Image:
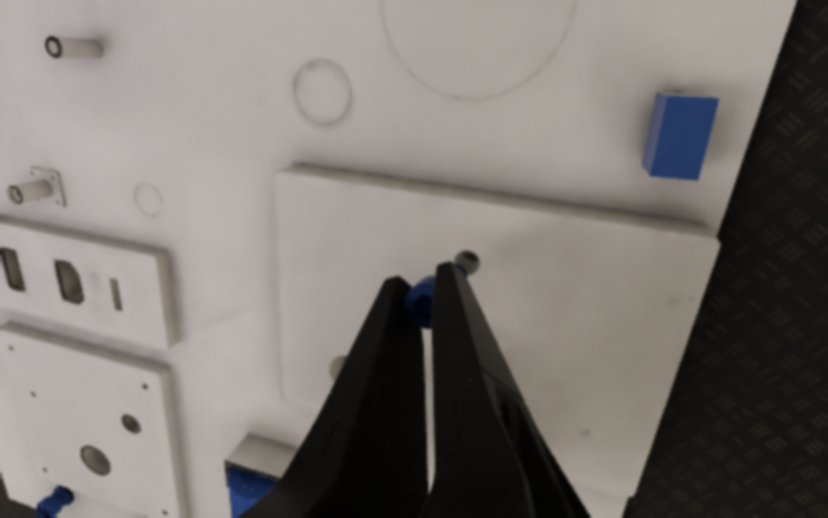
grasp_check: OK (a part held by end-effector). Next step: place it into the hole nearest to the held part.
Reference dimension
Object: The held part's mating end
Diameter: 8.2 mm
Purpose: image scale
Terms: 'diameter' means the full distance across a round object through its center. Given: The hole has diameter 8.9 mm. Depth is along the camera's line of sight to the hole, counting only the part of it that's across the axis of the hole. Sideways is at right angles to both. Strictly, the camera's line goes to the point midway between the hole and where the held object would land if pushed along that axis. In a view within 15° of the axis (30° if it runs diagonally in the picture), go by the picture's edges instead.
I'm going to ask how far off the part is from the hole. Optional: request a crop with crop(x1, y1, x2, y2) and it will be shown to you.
crop(360, 180, 530, 350)
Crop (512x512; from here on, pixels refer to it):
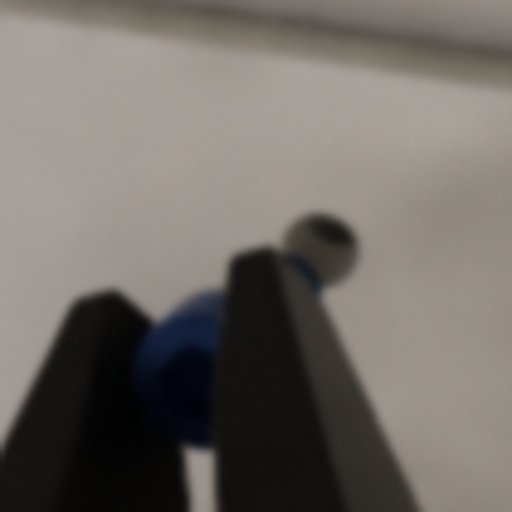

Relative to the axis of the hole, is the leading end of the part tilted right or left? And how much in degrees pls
right, 5 degrees

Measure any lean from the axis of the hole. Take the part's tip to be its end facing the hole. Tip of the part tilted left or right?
Right

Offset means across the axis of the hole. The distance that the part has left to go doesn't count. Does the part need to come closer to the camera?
No.

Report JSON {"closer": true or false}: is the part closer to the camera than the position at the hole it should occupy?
{"closer": true}

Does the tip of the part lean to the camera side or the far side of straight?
It leans to the far side, by 3°.

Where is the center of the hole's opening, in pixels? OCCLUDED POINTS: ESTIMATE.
[319, 251]

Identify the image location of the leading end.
[283, 289]

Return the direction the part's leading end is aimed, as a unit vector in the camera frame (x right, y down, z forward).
[0.34, -0.27, 0.90]

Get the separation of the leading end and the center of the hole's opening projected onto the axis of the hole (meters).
0.0194 m

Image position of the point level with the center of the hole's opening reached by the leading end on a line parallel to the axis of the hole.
[318, 226]
